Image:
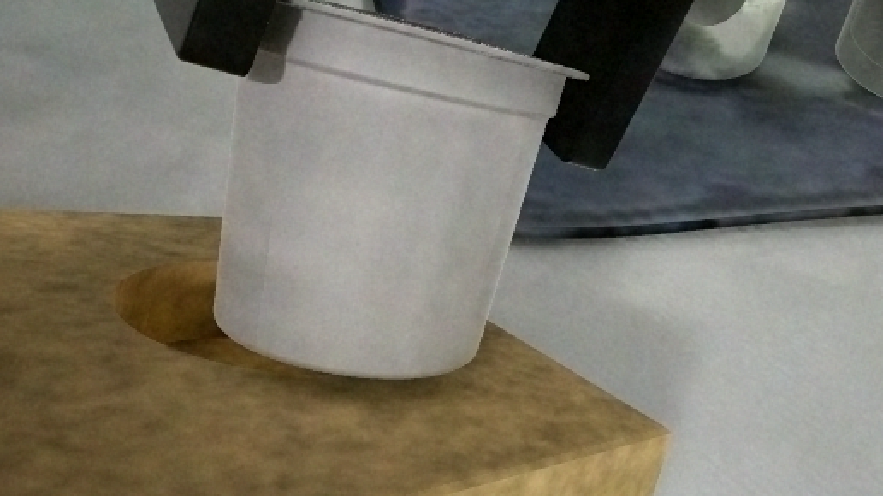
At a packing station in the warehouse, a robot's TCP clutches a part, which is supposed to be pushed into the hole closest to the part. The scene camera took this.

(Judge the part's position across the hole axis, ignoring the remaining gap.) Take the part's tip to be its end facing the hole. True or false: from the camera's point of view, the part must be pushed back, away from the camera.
True
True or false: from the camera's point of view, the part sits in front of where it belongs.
True
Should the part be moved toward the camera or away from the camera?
away from the camera
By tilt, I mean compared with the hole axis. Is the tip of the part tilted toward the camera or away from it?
toward
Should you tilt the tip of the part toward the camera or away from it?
away
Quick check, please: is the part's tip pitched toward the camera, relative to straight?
Yes
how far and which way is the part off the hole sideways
10.1 mm right
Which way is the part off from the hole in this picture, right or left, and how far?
Right, 10.1 mm
